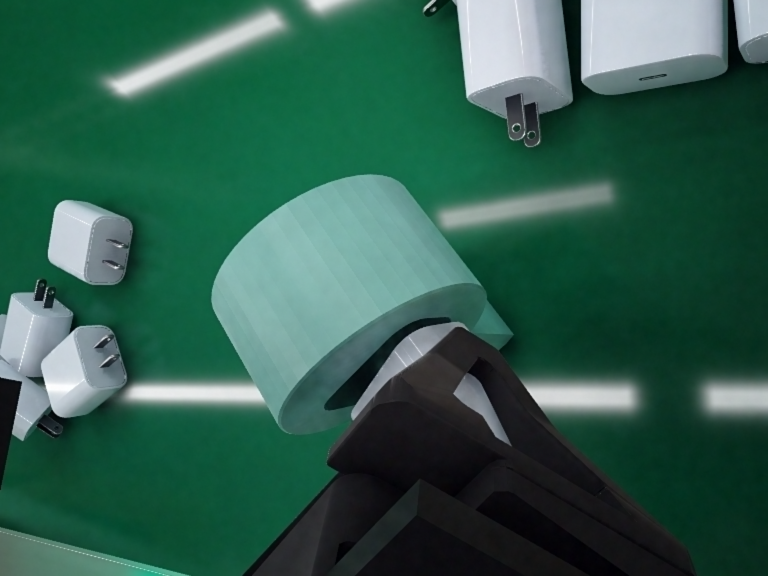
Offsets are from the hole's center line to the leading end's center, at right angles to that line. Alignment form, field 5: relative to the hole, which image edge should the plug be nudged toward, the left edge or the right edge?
Left edge

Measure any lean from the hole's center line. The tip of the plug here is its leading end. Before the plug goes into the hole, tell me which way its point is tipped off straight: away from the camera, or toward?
Away

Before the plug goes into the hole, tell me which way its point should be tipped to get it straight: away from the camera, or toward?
Toward

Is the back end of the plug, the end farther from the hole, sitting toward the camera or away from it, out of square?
Toward the camera

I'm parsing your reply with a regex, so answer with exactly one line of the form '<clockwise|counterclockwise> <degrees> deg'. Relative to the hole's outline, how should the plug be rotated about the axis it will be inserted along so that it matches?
clockwise 11 deg

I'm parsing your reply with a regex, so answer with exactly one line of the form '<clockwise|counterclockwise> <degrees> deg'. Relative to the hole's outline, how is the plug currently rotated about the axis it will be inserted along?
counterclockwise 11 deg
